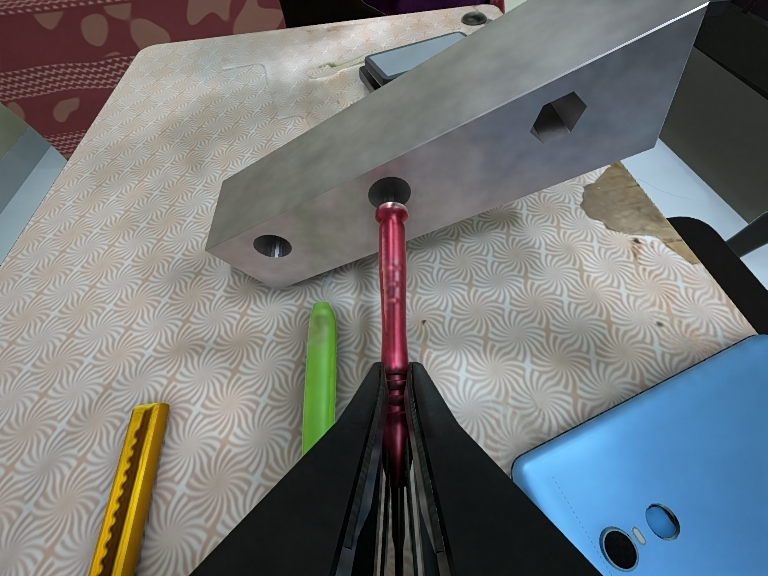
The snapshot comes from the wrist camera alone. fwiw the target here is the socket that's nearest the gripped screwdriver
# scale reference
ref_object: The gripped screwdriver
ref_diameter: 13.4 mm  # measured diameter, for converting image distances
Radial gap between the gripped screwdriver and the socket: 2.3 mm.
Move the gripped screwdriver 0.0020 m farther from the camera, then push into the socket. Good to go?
No. That move goes the wrong way. Tilt the gripped screwdriver's tail end 6° right and 6° closer to the camera, pivoting on its leading end. Move the gripped screwdriver 0.0020 m closer to the camera. Then push it straight in.
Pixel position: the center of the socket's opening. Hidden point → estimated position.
[389, 194]
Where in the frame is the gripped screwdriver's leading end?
[391, 210]
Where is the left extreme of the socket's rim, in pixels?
[368, 198]
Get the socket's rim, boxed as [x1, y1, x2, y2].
[368, 176, 411, 210]
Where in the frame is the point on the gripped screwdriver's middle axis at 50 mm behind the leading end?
[393, 328]
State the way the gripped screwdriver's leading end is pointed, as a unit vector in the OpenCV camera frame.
[-0.01, -0.92, 0.40]
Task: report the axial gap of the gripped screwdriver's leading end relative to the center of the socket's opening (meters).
0.0073 m
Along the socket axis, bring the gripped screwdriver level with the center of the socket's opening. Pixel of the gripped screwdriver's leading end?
[389, 198]
